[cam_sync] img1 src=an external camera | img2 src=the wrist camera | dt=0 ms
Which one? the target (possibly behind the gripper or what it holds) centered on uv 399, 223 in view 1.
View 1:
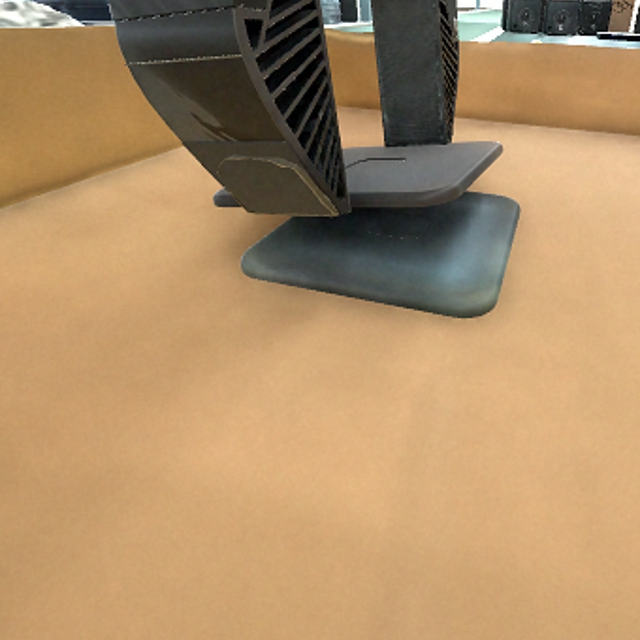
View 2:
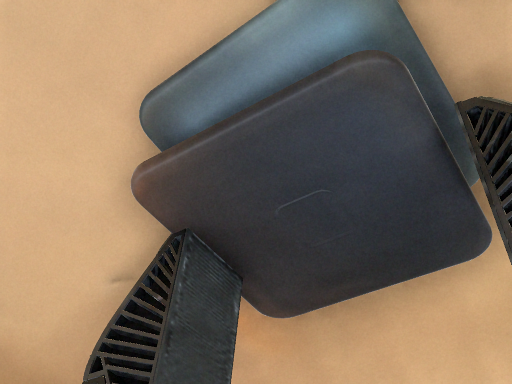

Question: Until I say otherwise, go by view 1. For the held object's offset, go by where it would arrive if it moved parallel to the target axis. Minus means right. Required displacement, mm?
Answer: -6.9 mm
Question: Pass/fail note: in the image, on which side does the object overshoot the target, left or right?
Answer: Left
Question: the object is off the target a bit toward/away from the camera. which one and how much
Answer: away, 9.6 mm
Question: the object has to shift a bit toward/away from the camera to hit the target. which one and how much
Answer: toward, 9.6 mm
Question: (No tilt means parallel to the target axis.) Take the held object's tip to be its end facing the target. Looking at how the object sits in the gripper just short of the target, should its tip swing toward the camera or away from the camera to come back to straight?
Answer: Its tip should swing 9° away from the camera.
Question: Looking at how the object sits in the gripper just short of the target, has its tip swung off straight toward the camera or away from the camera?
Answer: Its tip has swung 9° toward the camera.
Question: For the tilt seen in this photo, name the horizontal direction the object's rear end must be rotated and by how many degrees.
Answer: Right, 6°
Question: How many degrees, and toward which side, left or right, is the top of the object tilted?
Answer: 6 degrees, left
